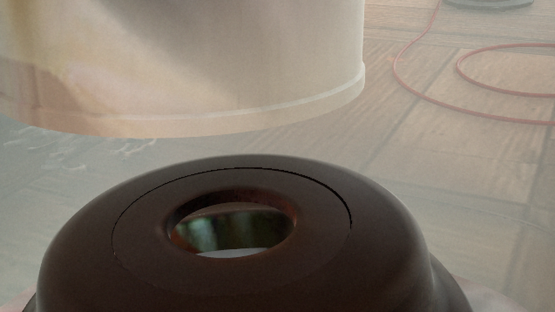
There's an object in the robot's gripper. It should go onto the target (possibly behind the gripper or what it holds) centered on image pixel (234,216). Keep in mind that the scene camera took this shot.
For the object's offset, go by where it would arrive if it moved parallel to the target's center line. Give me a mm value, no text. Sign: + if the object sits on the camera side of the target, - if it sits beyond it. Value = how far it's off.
-14
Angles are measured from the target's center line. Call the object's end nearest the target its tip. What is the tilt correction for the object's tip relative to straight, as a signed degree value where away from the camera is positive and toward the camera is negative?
+4°
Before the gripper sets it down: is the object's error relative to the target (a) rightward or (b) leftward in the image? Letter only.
b
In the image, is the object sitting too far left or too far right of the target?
Left
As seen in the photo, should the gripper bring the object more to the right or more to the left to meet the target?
It should bring it more to the right.
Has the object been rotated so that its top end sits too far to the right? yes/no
yes
